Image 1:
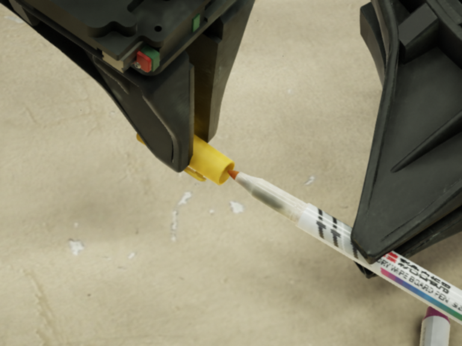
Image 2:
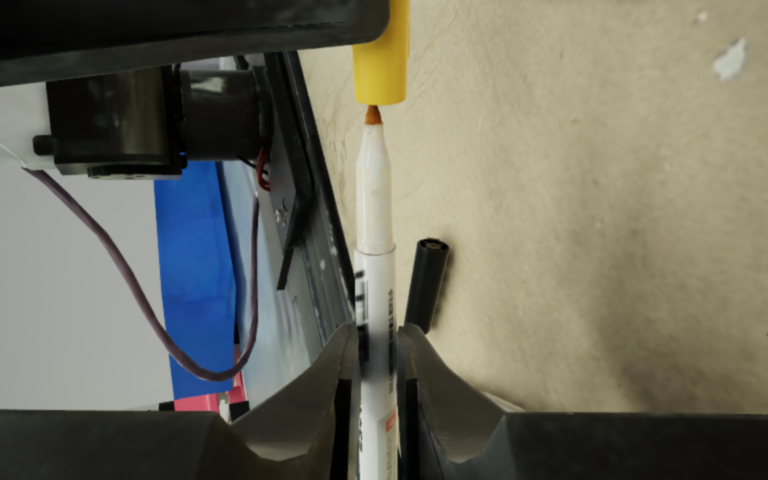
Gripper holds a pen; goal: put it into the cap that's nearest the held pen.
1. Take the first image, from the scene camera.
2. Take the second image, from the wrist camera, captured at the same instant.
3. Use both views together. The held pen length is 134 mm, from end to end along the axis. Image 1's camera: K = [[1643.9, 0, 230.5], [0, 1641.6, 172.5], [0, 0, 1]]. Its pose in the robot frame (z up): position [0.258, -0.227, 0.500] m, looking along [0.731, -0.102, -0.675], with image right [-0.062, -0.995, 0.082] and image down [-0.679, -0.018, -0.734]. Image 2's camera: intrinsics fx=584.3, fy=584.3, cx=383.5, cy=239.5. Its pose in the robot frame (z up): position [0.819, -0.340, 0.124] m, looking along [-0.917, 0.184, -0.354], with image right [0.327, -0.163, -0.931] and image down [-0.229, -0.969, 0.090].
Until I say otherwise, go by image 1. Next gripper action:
Swing the pen's rear end 3 deg toward the bottom of the picture, pivoting on its leading end. Then push it straight in.
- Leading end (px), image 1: [228, 170]
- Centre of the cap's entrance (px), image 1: [226, 173]
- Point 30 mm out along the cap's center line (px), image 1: [289, 215]
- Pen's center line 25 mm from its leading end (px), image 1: [283, 203]
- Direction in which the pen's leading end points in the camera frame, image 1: [-0.82, -0.48, 0.31]
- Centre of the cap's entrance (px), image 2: [380, 98]
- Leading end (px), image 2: [373, 101]
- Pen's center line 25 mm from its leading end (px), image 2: [374, 211]
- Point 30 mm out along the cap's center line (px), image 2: [383, 225]
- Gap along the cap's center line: 0.000 m
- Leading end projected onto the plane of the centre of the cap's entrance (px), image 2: [373, 99]
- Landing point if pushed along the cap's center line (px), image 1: [227, 170]
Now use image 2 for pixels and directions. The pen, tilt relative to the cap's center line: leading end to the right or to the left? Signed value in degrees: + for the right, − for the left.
1
